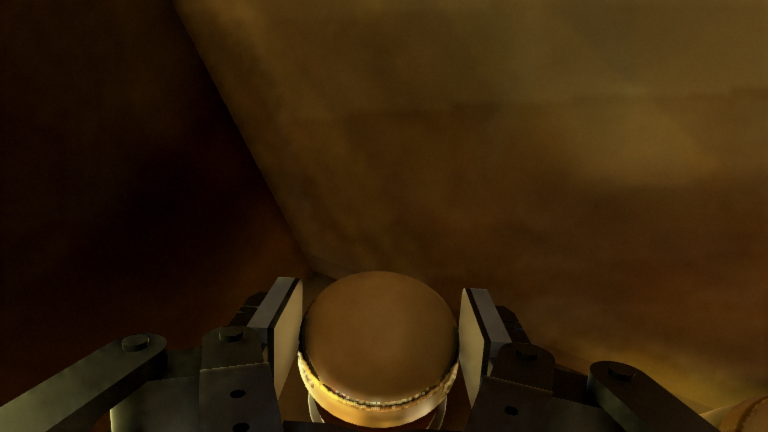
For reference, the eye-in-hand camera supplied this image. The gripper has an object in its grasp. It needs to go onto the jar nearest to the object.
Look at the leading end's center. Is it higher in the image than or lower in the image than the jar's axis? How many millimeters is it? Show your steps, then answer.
Leading end at (378, 349), jar at (377, 378)
Gap along the axis ≈ 9.7 mm
Pushed straight on, it lands at (378, 357)
Its miss has a component of 20.8 px toward the top of the picture
Scale that way ≈ 3.04 px/mm
Offset = 20.8 / 3.04 = 6.8 mm
Final answer: Higher, 6.8 mm
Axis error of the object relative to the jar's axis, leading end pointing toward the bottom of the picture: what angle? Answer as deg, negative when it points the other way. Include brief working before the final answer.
Leading end at (378, 349)
10 mm back along its center line: (379, 332)
If it were straight, that would be at (378, 340)
The difference has a component of 8.6 px toward the top of the picture
At about 3.21 px/mm, that's 8.6 / 3.21 = 2.7 mm
Its rear end leans asin(2.7 / 10) = 16° that way, so its leading end points toward the bottom of the picture
Final answer: 16
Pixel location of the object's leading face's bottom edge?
(378, 429)
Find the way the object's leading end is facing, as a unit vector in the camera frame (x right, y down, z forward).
[-0.04, 0.72, 0.69]
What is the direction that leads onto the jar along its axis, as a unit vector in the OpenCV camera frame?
[-0.01, 0.51, 0.86]
